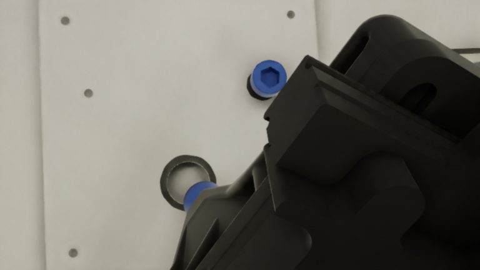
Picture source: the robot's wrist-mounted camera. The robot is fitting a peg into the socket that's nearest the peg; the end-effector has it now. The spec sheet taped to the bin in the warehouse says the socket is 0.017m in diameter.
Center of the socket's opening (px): (188, 183)
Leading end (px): (203, 201)
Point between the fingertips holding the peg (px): (219, 208)
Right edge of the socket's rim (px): (210, 183)
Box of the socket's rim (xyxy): [166, 161, 210, 205]
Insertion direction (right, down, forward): [-0.10, 0.09, 0.99]
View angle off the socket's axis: 0.4°
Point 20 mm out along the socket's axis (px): (188, 183)
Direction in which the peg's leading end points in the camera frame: [-0.30, -0.14, 0.94]

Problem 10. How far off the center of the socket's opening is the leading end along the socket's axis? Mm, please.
Unclear from nearly end-on: about 0 to 10 mm. A look from the side would help.
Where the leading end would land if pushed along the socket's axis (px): (203, 200)

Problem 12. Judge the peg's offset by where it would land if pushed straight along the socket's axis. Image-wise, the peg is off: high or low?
Low
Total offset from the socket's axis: 9.1 mm
